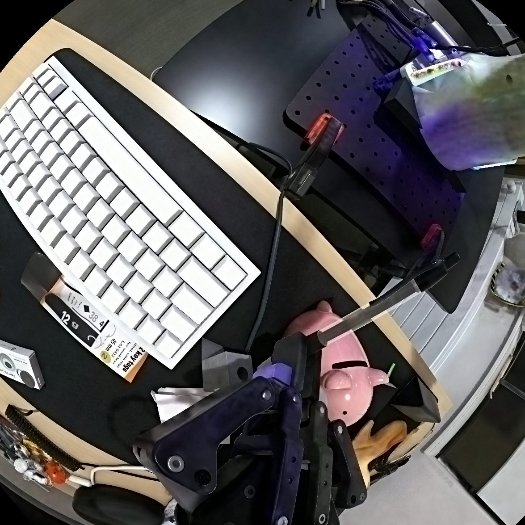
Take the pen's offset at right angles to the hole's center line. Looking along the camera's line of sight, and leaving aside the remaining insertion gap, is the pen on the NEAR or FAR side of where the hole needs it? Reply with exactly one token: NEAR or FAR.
FAR
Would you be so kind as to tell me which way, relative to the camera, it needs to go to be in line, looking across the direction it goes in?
Toward the camera
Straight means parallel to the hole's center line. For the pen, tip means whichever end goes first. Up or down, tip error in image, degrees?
Down 5°
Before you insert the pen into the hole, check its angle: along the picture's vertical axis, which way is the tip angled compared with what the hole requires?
Down
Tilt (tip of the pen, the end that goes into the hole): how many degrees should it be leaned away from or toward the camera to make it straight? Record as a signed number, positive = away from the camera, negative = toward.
-2°
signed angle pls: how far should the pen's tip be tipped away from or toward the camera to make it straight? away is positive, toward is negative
-2°
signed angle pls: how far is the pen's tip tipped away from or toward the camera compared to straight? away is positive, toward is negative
+2°
